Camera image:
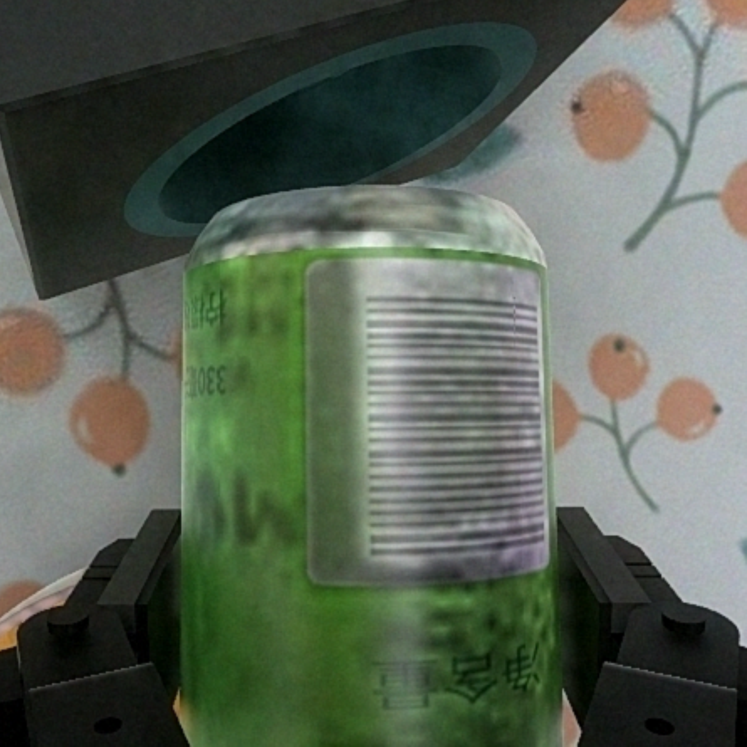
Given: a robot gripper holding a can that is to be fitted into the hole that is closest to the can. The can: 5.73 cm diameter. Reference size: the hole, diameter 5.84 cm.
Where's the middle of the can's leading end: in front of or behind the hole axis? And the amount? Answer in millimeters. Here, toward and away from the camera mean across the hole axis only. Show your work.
Leading end at [362, 221], hole at [331, 145]
Gap along the axis ≈ 13.0 mm
Pushed straight in, it lands at [332, 149]
Its miss has a component of 4.4 px away from the viewer
Scale that way ≈ 1.73 px/mm
Offset = 4.4 / 1.73 = 2.5 mm
Answer: 2.5 mm behind
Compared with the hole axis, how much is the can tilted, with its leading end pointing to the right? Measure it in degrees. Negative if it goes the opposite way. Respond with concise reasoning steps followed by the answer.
Leading end at [362, 221]
50 mm back along its center line: [367, 537]
If it were straight, that would be at [484, 514]
The difference has a component of 116.8 px to the left
At about 6.42 px/mm, that's 116.8 / 6.42 = 18.2 mm
Its rear end leans asin(18.2 / 50) = 21° that way, so its leading end points to the right
Answer: 21
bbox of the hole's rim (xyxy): [158, 45, 502, 223]
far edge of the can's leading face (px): [372, 249]
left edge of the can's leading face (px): [211, 227]
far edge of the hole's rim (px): [348, 185]
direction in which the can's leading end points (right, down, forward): [-0.01, -0.99, 0.11]
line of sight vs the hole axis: 74°
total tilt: 21°
